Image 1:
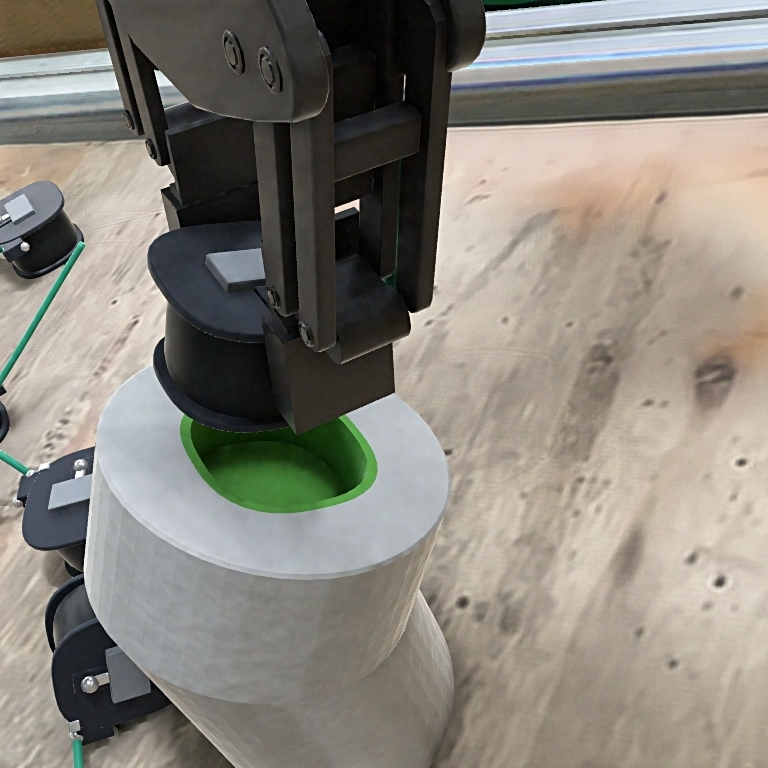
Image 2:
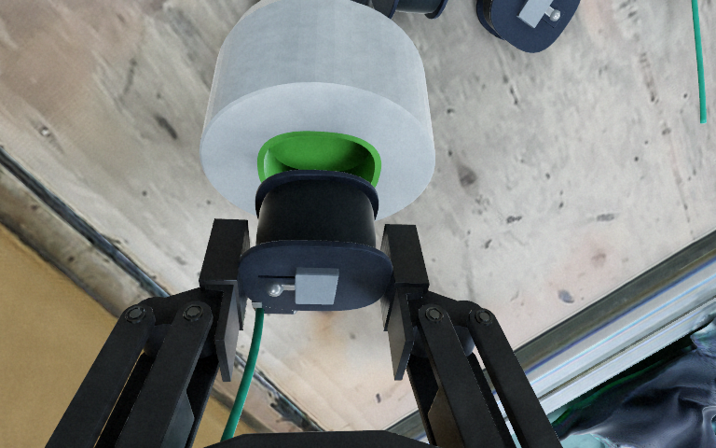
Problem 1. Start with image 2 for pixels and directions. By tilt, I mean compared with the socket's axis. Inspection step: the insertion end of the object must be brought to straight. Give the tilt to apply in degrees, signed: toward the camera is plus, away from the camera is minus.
2°
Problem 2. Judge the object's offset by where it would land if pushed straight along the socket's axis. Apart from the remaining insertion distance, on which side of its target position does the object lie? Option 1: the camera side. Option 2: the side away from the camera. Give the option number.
1
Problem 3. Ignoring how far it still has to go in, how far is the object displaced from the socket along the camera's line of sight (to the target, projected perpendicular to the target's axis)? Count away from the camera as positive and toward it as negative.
-10.6 mm
